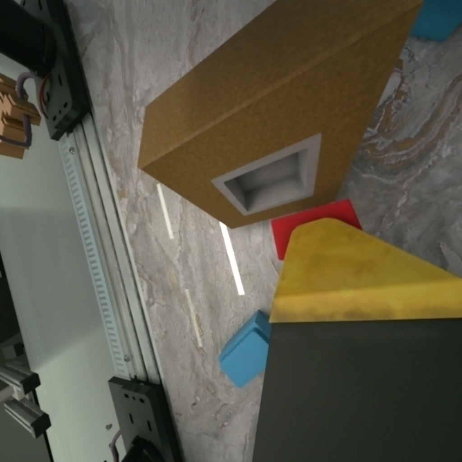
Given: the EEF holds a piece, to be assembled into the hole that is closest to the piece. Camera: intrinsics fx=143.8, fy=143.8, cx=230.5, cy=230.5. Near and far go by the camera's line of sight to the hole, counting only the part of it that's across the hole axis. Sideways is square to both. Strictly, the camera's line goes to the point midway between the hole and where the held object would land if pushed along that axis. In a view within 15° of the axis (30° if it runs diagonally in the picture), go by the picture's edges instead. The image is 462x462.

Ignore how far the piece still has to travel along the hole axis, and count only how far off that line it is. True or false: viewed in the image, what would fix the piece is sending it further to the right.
False

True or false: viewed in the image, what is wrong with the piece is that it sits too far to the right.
True

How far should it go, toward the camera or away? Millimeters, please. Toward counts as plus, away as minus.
+15.1 mm

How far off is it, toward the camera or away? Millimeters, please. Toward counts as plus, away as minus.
-15.1 mm

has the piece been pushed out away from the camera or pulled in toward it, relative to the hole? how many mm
pushed out away from the camera, 15.1 mm
